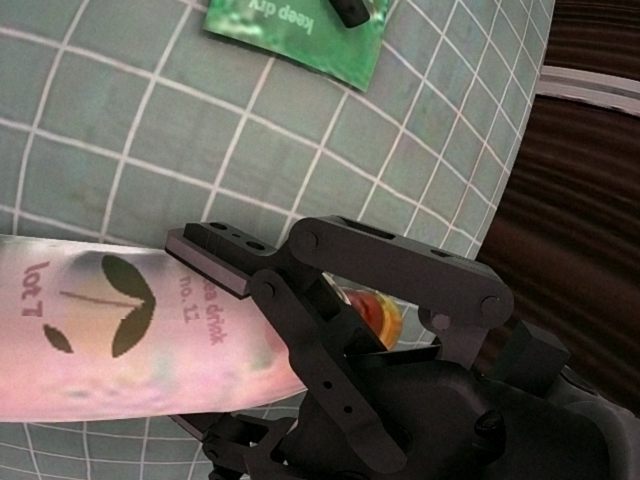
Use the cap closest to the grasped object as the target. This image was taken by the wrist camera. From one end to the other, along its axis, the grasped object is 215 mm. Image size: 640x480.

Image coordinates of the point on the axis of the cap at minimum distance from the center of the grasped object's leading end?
x=355, y=322
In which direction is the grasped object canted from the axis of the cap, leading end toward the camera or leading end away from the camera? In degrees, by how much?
5° away
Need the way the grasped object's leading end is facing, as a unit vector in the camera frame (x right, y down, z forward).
[0.71, 0.10, 0.69]
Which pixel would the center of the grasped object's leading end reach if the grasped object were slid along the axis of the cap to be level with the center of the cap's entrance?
x=366, y=319
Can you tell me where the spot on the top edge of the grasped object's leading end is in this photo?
x=362, y=290
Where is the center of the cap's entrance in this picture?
x=362, y=323
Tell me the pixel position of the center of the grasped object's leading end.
x=360, y=318
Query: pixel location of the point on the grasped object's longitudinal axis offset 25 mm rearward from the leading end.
x=331, y=322
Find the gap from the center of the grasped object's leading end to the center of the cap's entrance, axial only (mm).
5.8
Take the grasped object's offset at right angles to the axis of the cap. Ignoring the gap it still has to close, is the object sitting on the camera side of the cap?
Yes
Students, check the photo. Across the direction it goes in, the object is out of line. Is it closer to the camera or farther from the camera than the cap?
Closer
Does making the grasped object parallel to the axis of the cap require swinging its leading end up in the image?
no
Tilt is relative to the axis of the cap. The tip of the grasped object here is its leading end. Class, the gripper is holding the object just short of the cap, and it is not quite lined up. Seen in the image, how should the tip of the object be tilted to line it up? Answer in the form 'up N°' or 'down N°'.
down 12°
